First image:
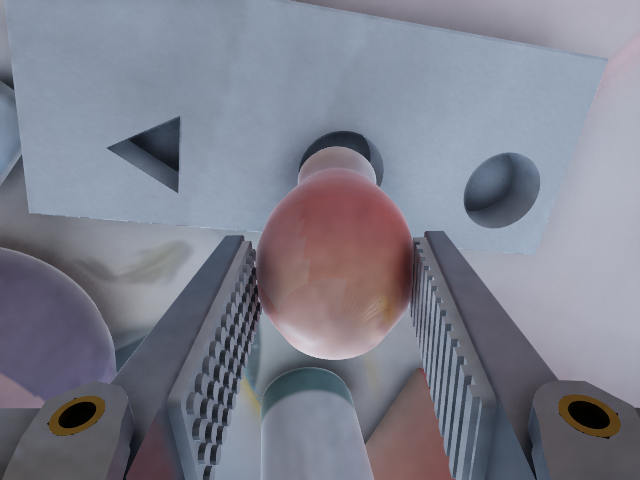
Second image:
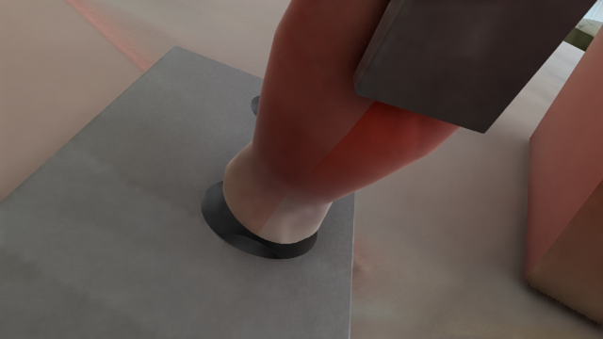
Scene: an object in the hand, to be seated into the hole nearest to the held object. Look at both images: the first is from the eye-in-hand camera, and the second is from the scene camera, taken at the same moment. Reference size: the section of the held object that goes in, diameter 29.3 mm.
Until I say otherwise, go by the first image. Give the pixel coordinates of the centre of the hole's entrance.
(341,174)
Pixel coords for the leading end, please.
(336,180)
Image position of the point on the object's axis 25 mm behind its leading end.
(336,216)
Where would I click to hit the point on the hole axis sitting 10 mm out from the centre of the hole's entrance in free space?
(346,181)
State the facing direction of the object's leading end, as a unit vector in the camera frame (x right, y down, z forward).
[0.04, -0.57, 0.82]
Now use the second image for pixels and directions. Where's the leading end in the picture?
(269,201)
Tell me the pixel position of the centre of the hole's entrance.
(260,215)
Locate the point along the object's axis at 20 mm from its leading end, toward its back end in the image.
(309,148)
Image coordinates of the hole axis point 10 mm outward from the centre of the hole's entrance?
(272,186)
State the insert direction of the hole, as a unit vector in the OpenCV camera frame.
[-0.34, 0.81, 0.49]
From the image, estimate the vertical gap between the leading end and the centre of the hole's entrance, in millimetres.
7.4
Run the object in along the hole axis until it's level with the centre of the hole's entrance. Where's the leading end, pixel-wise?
(260,223)
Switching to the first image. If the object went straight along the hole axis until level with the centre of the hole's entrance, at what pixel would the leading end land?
(333,174)
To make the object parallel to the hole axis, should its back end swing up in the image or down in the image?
up
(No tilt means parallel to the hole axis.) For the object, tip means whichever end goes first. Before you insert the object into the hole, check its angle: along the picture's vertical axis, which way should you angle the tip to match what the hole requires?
Down
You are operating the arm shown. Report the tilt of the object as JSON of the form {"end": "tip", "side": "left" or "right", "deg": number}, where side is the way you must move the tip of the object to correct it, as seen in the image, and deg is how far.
{"end": "tip", "side": "left", "deg": 10}
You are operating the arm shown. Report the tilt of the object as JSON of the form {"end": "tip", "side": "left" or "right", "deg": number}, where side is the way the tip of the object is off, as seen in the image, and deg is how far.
{"end": "tip", "side": "right", "deg": 10}
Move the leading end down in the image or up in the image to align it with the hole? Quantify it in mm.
0.1 mm up
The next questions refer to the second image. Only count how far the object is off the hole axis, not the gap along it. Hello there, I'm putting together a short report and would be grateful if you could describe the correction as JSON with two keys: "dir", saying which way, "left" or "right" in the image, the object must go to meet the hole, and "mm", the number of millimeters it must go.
{"dir": "left", "mm": 0.7}
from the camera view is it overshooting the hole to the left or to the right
to the right
